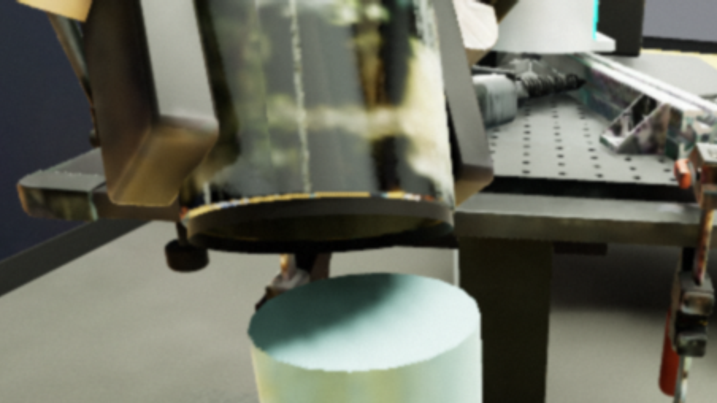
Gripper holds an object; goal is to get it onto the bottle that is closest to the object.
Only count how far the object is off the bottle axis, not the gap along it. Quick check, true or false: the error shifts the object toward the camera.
False

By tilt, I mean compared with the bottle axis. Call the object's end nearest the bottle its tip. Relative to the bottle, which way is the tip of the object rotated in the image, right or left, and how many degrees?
Right, 2 degrees

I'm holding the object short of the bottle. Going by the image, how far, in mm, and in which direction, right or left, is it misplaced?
4 mm, left

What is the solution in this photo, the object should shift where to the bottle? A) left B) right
B

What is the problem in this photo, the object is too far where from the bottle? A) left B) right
A

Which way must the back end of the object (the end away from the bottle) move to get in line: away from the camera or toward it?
Toward it

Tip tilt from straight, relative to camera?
28° toward the camera.
